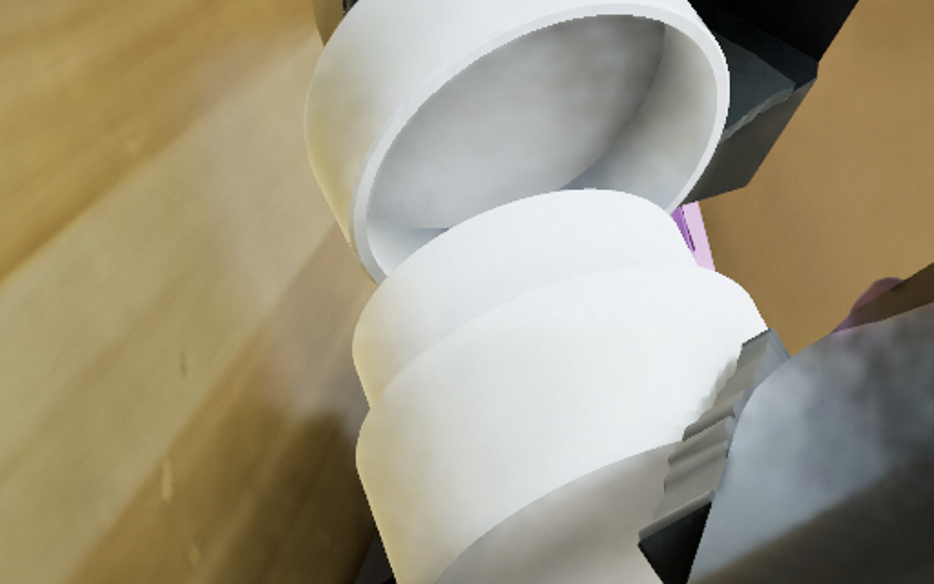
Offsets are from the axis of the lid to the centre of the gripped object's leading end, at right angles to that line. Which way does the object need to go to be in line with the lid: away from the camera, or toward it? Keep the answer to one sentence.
It needs to go toward the camera.
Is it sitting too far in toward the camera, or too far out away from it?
Too far out away from it
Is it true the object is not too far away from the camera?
No
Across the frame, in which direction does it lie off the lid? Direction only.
left
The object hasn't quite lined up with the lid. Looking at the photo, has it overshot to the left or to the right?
It has overshot to the left.
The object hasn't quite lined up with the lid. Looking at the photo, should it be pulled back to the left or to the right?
It should be pulled back to the right.
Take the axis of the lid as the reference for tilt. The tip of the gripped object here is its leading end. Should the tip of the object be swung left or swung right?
It should be swung left.
